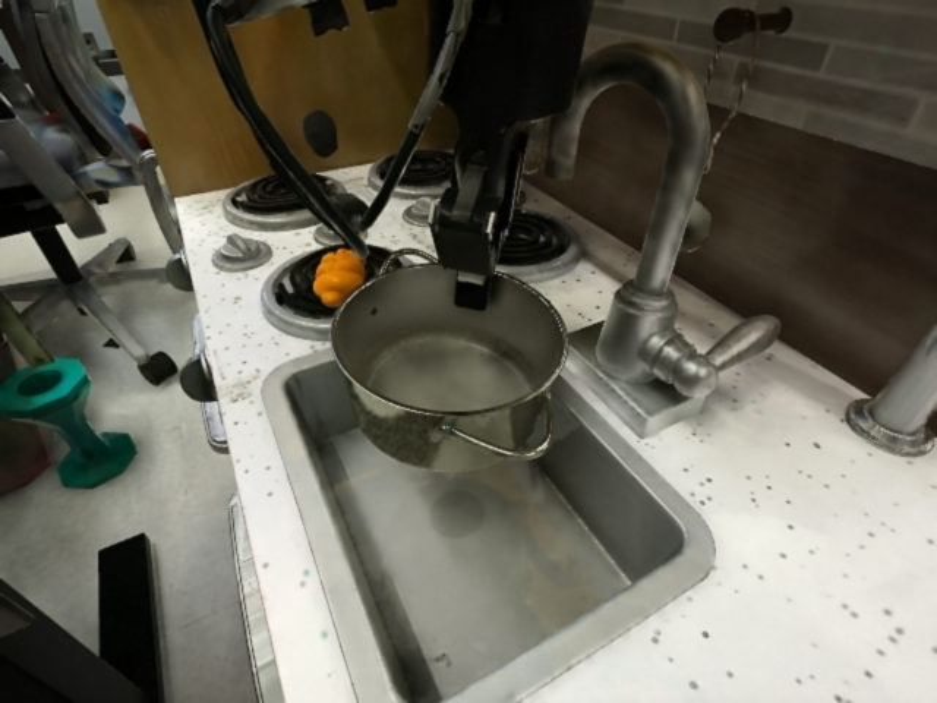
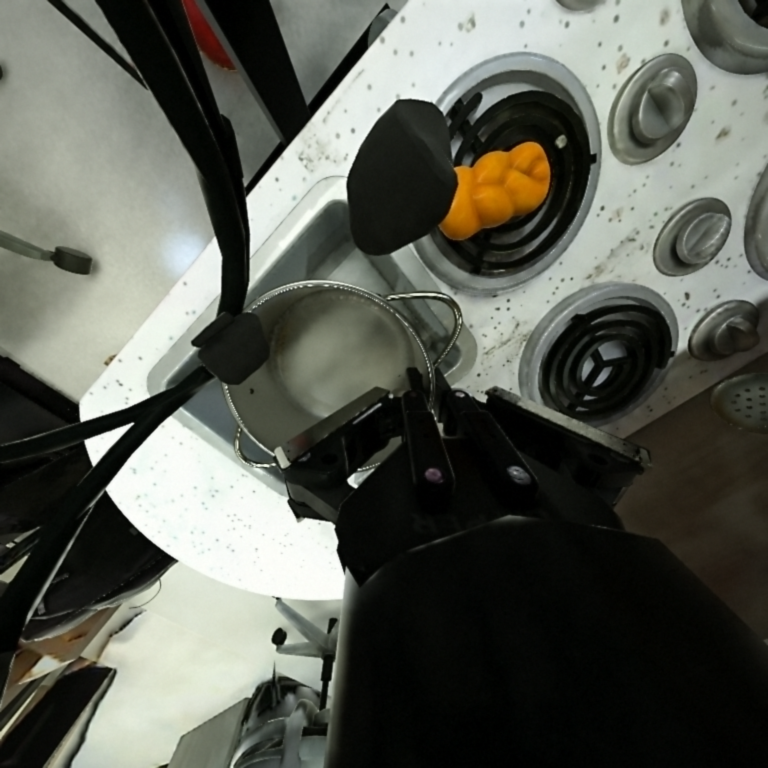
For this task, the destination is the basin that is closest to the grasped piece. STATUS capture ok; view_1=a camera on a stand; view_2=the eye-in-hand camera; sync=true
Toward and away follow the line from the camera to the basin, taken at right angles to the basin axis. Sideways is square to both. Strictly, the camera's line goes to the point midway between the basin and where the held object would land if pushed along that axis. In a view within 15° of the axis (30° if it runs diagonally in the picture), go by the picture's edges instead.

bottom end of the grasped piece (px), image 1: [446, 400]
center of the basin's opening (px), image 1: [456, 446]
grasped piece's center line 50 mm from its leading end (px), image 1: [450, 341]
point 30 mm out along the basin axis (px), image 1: [455, 412]
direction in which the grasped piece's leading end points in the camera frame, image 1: [-0.07, 0.74, 0.67]
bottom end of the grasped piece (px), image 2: [343, 361]
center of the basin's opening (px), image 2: [312, 374]
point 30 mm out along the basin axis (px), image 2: [303, 386]
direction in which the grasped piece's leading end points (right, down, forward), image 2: [-0.01, -0.42, 0.91]
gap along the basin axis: 7.0 mm
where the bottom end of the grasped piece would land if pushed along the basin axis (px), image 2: [344, 359]
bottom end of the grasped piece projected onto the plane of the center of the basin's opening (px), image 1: [447, 408]
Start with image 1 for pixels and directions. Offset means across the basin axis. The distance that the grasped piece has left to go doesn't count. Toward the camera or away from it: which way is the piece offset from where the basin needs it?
Away
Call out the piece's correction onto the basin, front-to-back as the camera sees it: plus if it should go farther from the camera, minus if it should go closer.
-31.5 mm
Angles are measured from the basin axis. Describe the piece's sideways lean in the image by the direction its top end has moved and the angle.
Right, 4°
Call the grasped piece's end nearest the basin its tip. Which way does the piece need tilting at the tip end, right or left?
Right
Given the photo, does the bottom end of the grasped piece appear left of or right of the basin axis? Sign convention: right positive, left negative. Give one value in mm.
-4.8
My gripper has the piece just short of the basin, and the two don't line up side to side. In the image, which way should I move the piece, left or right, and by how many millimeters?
Right, 4.8 mm
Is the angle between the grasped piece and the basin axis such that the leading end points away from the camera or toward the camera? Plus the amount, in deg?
away, 3 degrees
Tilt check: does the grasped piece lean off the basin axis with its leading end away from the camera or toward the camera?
away
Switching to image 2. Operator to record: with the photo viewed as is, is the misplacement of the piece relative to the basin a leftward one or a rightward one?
Rightward
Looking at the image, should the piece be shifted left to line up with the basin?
Yes
